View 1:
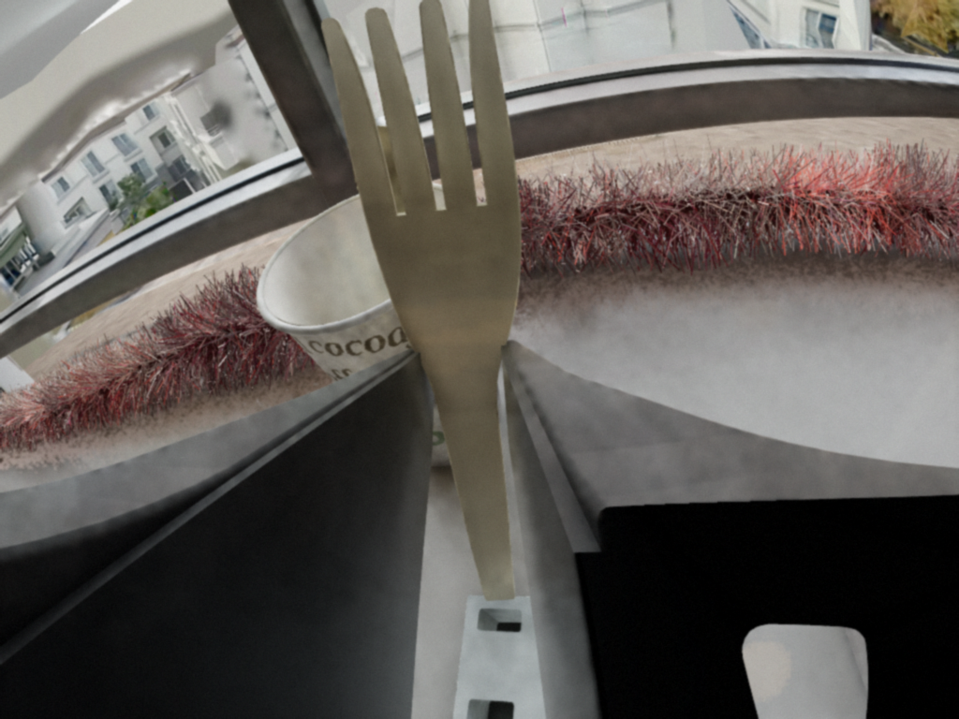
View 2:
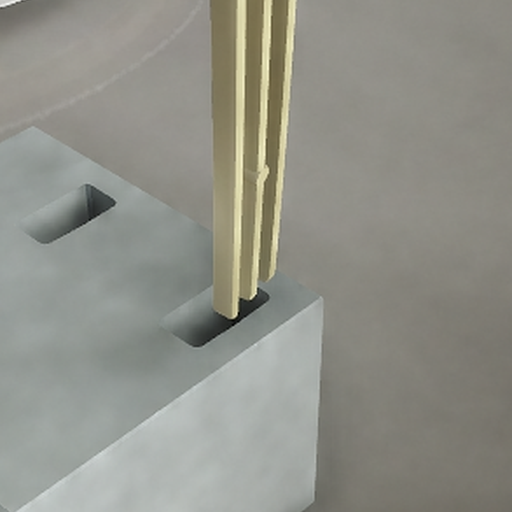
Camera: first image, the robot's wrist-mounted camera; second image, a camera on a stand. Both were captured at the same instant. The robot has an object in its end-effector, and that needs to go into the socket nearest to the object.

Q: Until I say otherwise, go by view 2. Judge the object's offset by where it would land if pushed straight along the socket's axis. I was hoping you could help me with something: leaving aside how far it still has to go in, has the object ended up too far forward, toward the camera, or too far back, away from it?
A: forward

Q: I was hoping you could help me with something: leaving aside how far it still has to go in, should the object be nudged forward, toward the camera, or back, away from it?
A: back

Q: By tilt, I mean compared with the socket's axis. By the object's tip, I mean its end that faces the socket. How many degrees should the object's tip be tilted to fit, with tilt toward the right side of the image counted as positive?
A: 2°

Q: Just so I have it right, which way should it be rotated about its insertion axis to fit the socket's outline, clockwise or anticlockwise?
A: Clockwise

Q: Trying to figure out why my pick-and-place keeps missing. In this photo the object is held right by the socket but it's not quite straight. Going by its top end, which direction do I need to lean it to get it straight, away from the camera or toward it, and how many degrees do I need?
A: Away from the camera, 13°

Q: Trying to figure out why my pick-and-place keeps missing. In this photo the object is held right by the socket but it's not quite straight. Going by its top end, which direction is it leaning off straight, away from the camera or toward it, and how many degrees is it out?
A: Toward the camera, 13°

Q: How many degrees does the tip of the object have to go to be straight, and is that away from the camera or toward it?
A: 13°, toward the camera

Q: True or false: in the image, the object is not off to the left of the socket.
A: True

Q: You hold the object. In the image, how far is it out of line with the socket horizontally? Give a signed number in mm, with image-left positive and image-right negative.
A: -3.7 mm
